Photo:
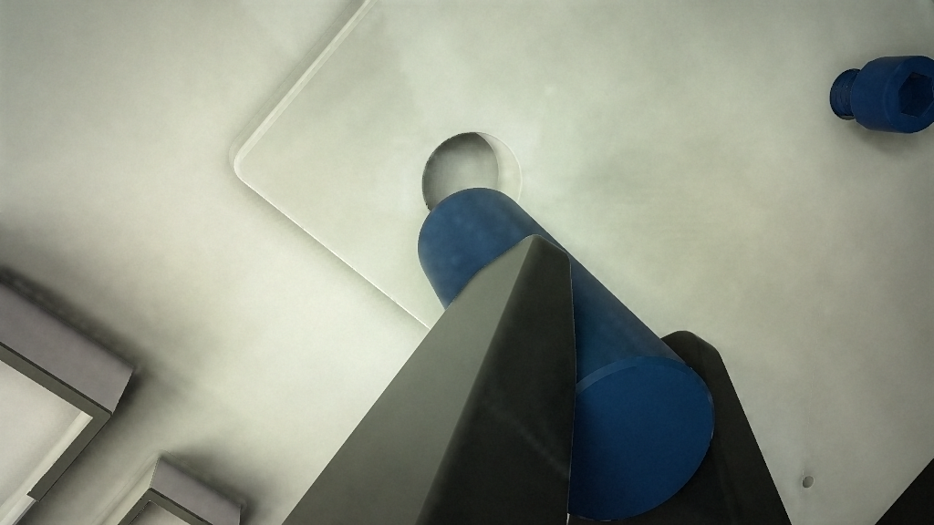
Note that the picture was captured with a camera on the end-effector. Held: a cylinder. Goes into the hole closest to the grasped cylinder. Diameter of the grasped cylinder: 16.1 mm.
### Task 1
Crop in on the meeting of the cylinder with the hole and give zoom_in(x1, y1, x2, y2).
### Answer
zoom_in(260, 0, 770, 510)
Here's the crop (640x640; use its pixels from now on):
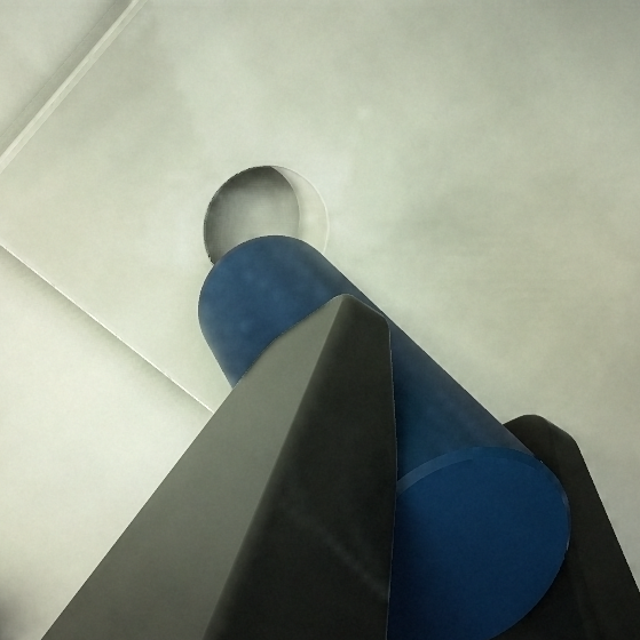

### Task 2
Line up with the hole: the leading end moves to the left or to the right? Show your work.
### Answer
Leading end at (268, 303), hole at (266, 230)
Gap along the axis ≈ 21.7 mm
Pushed straight in, it lands at (228, 270)
Its miss has a component of 38.9 px to the left
Scale that way ≈ 7.37 px/mm
Offset = 38.9 / 7.37 = 5.3 mm
Answer: Right

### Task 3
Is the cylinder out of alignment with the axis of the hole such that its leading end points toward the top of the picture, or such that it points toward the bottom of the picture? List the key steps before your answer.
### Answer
Leading end at (268, 303)
30 mm back along its center line: (363, 426)
If it were straight, that would be at (357, 377)
The difference has a component of 50.4 px toward the bottom of the picture
At about 11.52 px/mm, that's 50.4 / 11.52 = 4.4 mm
Its back end leans asin(4.4 / 30) = 8° that way, so its leading end points toward the top of the picture
Answer: Up

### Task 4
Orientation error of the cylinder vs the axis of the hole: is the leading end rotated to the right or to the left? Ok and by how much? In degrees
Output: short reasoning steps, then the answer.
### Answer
Leading end at (268, 303)
30 mm back along its center line: (363, 426)
If it were straight, that would be at (357, 377)
The difference has a component of 8.0 px to the right
At about 11.49 px/mm, that's 8.0 / 11.49 = 0.7 mm
Its back end leans asin(0.7 / 30) = 1° that way, so its leading end points to the left
Answer: Left, 1°

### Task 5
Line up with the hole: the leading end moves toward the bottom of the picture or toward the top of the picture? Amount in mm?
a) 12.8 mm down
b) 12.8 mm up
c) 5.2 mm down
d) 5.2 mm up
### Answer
d

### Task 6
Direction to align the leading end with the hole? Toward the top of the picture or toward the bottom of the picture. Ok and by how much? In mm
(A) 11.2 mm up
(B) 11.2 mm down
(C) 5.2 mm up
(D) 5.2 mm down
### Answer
C
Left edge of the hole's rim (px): (204, 232)
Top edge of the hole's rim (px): (266, 165)
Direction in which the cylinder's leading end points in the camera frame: [-0.26, -0.37, 0.89]
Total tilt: 9°
